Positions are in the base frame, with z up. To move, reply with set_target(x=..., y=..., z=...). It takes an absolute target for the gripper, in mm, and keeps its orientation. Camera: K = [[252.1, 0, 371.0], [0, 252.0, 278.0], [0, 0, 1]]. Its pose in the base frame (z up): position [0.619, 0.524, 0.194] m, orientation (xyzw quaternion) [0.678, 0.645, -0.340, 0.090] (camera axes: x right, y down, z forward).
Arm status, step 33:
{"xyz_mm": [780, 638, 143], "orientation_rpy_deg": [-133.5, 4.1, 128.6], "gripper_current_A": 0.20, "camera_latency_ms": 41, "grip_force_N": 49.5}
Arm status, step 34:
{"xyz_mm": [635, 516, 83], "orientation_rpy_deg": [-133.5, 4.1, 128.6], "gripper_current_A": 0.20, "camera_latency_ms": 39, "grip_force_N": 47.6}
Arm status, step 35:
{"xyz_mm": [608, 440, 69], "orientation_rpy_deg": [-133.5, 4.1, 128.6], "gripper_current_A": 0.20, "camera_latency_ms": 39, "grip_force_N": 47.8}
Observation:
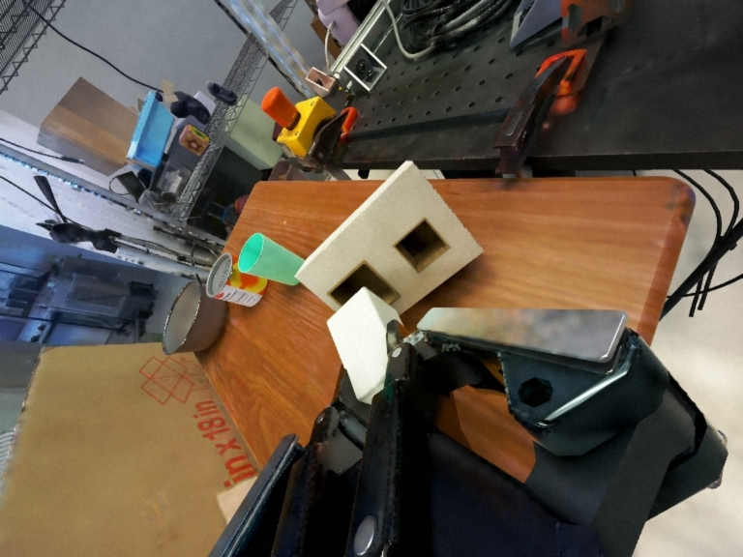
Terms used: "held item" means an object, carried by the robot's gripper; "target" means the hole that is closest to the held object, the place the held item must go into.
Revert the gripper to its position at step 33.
set_target(x=780, y=638, z=143)
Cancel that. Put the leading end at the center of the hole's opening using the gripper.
set_target(x=591, y=433, z=60)
